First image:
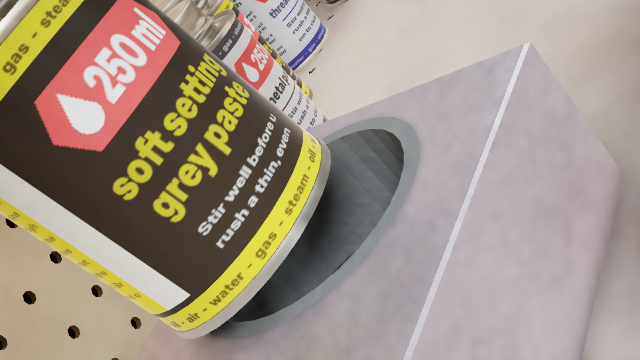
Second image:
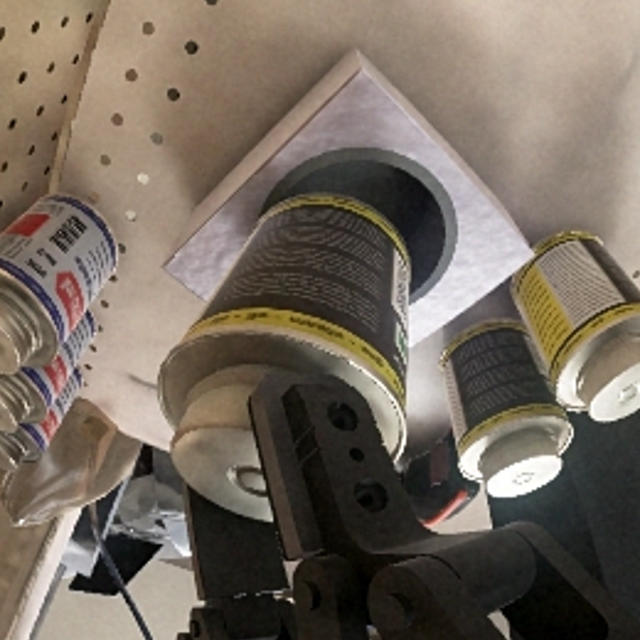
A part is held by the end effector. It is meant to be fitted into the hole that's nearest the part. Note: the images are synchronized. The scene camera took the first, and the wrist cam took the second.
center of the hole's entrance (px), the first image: (302, 219)
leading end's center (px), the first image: (250, 235)
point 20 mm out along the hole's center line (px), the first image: (255, 172)
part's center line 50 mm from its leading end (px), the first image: (100, 123)
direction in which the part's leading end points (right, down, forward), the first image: [0.74, 0.59, 0.33]
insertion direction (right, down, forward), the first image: [0.63, 0.67, 0.40]
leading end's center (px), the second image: (326, 269)
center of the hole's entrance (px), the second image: (357, 243)
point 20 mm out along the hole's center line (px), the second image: (360, 272)
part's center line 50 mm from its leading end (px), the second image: (299, 354)
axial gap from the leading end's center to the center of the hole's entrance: 9 mm
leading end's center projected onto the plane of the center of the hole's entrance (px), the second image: (326, 256)
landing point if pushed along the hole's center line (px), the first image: (272, 256)
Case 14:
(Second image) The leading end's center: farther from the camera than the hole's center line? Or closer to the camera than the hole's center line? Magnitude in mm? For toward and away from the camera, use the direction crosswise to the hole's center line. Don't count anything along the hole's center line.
farther, 6 mm
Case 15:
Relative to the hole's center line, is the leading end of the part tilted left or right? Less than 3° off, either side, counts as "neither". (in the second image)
right
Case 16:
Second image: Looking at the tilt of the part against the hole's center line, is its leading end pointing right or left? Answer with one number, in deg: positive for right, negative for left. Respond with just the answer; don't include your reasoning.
8
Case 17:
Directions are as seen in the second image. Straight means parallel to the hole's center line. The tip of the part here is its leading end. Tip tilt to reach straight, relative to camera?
4° toward the camera.
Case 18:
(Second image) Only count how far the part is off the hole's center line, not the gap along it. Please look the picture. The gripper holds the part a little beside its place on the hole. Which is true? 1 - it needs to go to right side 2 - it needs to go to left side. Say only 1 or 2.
1
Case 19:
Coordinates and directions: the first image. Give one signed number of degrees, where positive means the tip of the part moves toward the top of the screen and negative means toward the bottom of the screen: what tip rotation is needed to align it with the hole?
-7
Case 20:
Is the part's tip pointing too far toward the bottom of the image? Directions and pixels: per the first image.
No
